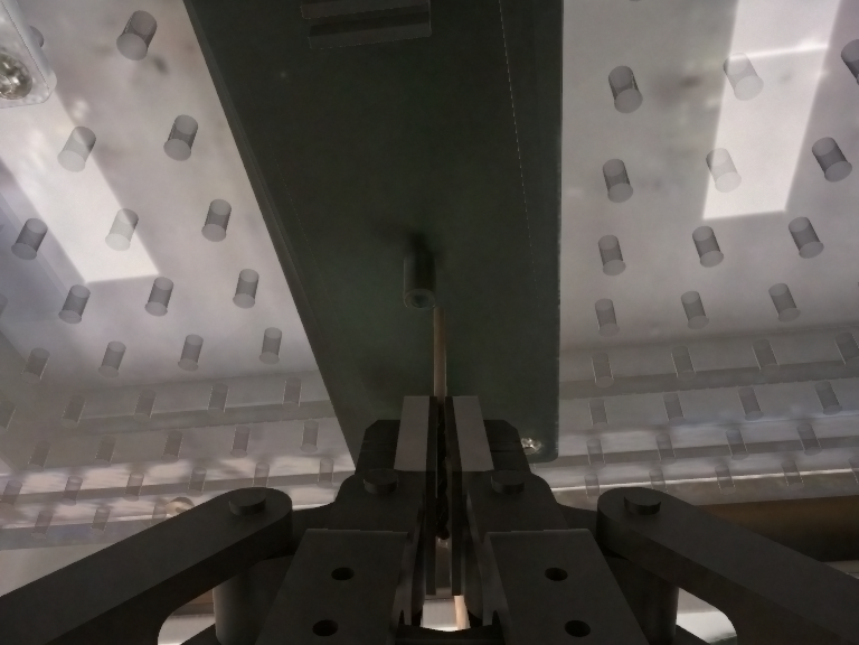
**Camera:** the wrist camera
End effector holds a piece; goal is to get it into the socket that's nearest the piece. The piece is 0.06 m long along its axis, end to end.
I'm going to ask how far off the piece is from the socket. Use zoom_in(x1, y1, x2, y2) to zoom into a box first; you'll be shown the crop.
zoom_in(340, 210, 560, 430)
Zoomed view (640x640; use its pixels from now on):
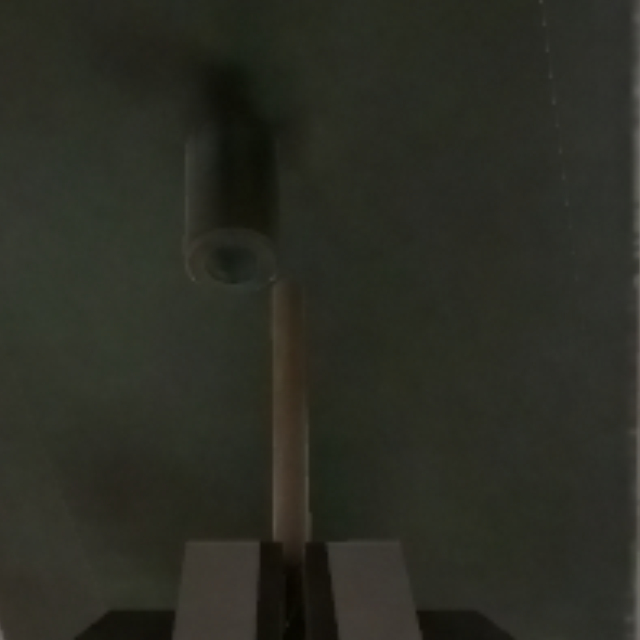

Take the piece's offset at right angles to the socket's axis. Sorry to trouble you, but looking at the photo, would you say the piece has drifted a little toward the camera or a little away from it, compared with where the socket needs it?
toward

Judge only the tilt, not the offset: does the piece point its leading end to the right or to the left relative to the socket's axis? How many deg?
0°

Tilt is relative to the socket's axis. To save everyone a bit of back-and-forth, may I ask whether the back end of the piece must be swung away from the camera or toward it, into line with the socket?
Away
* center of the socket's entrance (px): (232, 264)
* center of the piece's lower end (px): (287, 288)
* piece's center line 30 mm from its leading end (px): (292, 574)
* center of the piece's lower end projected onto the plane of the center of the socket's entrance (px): (286, 226)
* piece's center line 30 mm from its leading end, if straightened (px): (294, 606)
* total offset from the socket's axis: 6.3 mm
